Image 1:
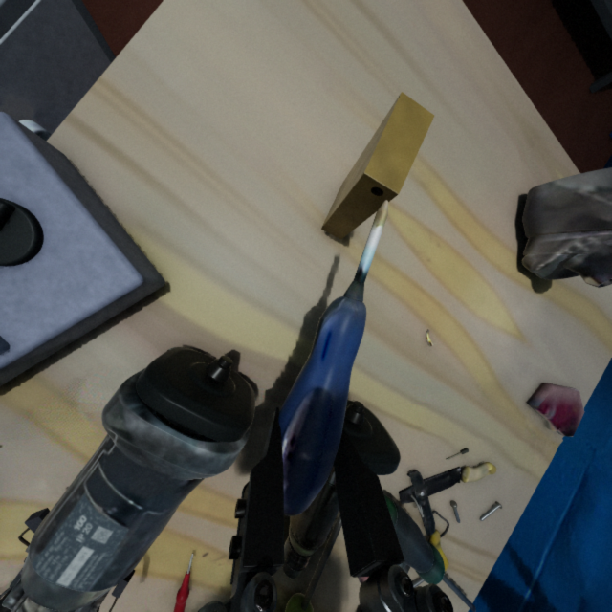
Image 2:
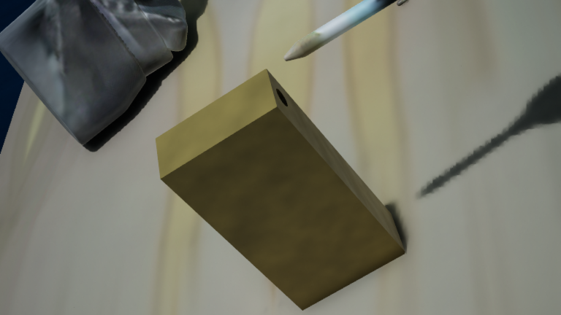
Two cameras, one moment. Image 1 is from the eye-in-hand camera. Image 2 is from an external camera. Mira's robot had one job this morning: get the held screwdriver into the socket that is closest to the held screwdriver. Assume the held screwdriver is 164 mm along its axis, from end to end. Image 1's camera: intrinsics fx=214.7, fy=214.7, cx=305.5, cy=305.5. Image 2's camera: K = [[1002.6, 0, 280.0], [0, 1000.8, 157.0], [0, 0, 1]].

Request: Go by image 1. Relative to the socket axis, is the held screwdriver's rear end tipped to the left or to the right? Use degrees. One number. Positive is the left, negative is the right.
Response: -7
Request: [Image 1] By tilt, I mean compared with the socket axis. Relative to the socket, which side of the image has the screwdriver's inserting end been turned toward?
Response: Left
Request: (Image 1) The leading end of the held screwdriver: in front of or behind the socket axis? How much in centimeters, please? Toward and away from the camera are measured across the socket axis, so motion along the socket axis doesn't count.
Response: In front, 0.80 cm
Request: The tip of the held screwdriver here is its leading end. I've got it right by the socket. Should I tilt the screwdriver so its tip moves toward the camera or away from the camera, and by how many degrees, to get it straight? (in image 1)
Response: Tip away from the camera, 9°
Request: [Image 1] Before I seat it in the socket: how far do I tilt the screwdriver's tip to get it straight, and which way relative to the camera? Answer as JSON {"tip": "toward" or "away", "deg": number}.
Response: {"tip": "away", "deg": 9}
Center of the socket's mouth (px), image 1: (377, 191)
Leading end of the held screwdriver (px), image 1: (386, 200)
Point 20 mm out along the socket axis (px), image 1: (361, 225)
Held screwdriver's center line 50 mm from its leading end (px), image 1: (355, 299)
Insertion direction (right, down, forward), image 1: [0.42, -0.91, 0.03]
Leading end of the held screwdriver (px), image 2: (284, 59)
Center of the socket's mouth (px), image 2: (281, 97)
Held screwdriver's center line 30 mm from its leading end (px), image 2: (364, 8)
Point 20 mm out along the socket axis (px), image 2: (334, 64)
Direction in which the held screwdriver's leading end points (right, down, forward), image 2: [-0.84, 0.54, 0.05]
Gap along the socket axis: 0.78 cm
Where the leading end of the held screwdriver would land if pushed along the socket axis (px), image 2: (264, 72)
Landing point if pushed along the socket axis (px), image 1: (393, 186)
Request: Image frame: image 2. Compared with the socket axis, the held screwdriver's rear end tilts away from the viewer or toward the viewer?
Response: Away
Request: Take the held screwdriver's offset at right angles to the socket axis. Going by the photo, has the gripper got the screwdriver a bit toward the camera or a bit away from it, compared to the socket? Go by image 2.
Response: A bit toward the camera, 2.4 mm.
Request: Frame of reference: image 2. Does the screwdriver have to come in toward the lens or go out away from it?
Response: out
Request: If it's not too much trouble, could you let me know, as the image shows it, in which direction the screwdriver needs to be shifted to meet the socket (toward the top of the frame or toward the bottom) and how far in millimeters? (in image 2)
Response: Toward the bottom of the frame, 9.8 mm
